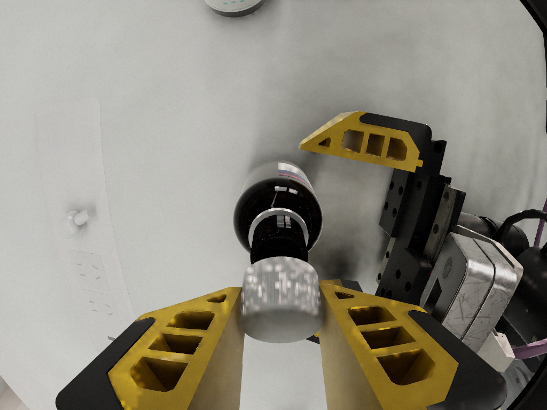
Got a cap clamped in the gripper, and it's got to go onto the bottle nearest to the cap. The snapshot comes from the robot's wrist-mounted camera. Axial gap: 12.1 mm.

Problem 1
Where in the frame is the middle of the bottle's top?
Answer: (279, 258)
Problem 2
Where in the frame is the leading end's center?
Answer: (280, 281)
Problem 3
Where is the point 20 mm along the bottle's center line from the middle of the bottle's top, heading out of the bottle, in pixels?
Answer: (280, 287)
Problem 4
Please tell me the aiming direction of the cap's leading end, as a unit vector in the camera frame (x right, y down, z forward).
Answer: [0.00, -0.60, 0.80]
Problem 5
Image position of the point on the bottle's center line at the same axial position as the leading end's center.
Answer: (279, 274)
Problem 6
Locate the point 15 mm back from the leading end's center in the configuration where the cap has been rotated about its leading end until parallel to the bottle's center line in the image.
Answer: (281, 307)
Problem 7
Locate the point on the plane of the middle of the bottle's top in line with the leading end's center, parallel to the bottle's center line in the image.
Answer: (279, 263)
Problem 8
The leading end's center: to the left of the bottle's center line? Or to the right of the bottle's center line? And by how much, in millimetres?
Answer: Right, 0.2 mm
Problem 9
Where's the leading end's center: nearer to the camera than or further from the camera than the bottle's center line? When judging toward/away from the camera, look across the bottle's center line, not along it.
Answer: Further
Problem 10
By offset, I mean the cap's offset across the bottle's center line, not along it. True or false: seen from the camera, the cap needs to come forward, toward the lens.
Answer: True
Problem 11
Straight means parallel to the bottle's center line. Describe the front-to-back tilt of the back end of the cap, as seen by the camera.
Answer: Leaning away from the camera
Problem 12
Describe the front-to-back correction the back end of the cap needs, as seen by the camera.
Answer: Leaning toward the camera
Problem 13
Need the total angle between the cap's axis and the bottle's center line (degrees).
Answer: 18°
